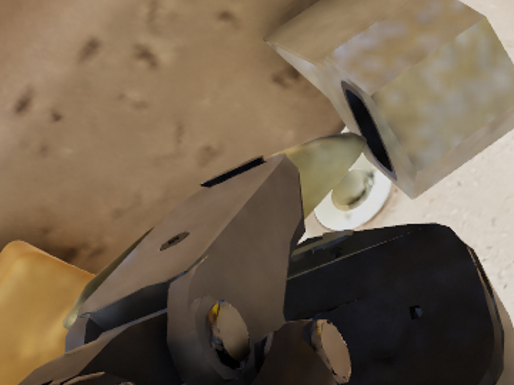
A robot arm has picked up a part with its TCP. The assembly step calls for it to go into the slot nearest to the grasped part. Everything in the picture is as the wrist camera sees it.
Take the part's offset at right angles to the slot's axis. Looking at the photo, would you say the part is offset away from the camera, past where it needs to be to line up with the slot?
Yes

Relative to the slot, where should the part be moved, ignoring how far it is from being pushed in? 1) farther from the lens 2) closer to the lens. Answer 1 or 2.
2
